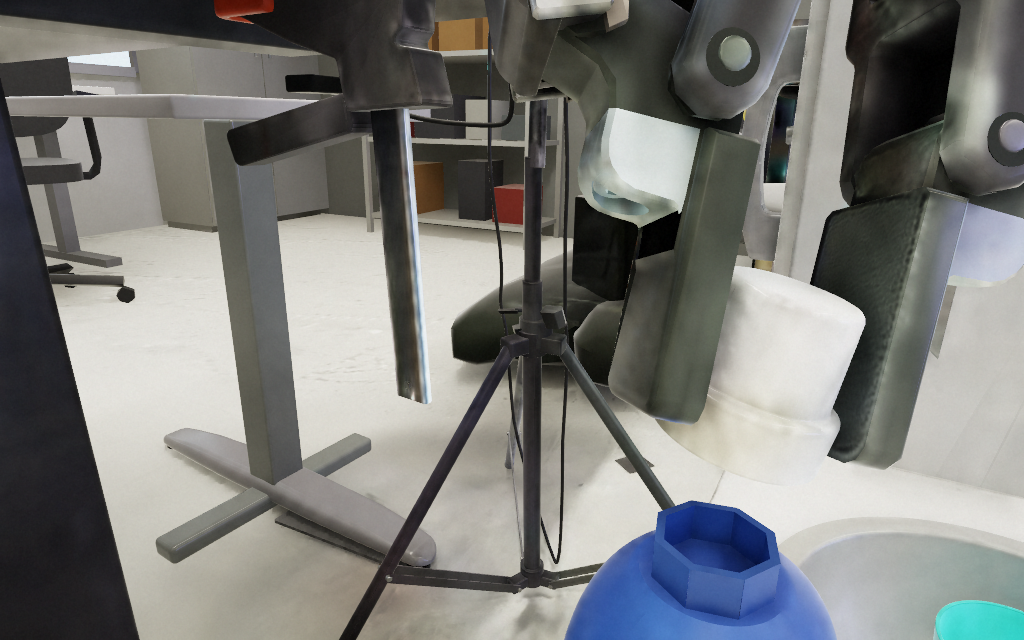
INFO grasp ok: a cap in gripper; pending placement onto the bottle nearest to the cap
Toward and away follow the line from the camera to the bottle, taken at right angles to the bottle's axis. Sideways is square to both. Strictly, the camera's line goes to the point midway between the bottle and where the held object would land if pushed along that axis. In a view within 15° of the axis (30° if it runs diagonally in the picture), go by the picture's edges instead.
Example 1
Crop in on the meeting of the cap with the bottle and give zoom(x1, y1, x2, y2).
zoom(470, 150, 930, 610)
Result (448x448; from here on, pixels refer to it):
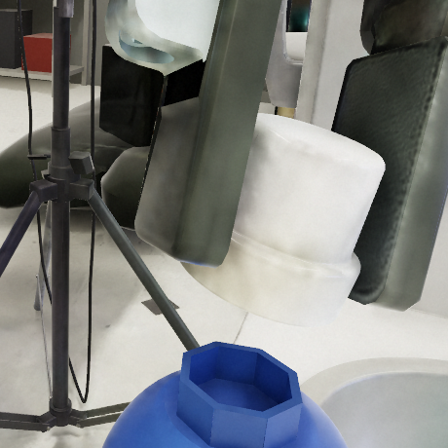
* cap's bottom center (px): [253, 278]
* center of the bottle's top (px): [239, 375]
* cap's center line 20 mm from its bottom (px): [305, 158]
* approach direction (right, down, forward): [-0.01, 0.95, 0.31]
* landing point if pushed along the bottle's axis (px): [239, 376]
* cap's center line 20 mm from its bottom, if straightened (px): [269, 152]

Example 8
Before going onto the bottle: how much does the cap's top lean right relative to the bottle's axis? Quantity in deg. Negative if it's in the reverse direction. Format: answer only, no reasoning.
+14
